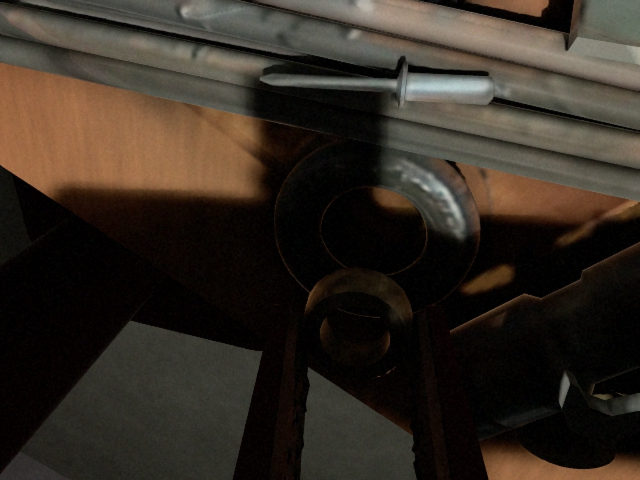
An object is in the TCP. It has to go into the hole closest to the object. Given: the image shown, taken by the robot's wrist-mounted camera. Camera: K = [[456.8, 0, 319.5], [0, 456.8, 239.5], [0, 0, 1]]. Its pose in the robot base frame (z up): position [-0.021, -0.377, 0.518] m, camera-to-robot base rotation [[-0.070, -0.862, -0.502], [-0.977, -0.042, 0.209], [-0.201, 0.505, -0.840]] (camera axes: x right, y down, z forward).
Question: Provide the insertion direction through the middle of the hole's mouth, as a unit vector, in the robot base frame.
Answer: [0.00, 0.00, -1.00]
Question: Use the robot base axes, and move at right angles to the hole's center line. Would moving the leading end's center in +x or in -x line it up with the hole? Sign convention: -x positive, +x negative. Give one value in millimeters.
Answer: -5.8
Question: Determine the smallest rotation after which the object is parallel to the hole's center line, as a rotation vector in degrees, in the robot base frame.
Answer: [-2, -9, 0]
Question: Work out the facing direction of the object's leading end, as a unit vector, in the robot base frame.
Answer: [-0.16, 0.04, -0.99]
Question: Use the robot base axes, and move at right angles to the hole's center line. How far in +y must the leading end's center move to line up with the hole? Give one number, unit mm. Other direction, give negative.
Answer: -0.5
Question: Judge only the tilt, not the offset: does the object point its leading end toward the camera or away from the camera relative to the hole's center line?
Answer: Away
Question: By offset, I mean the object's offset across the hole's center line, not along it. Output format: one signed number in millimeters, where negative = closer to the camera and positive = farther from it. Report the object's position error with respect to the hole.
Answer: 5.8
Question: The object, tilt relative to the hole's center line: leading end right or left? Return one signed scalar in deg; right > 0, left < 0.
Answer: -1
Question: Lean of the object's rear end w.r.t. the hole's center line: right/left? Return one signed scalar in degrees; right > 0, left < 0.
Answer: 1
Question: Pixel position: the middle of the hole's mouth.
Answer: (370, 244)
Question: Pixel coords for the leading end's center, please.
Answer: (358, 315)
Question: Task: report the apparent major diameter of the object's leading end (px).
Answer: 108 px
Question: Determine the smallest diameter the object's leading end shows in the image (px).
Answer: 92 px
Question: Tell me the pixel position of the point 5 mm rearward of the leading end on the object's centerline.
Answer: (356, 328)
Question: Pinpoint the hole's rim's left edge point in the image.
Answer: (304, 230)
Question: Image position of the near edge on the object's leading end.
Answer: (368, 268)
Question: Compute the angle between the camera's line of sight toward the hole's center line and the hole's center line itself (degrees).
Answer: 32°
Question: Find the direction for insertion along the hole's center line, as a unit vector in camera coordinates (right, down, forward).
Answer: [0.20, -0.50, 0.84]
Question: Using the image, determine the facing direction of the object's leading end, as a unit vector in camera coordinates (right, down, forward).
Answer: [0.17, -0.36, 0.92]
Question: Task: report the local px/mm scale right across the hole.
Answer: 4.1
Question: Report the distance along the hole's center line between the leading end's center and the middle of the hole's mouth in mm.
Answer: 20.4 mm
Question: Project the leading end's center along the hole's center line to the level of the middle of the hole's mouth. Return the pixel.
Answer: (368, 263)
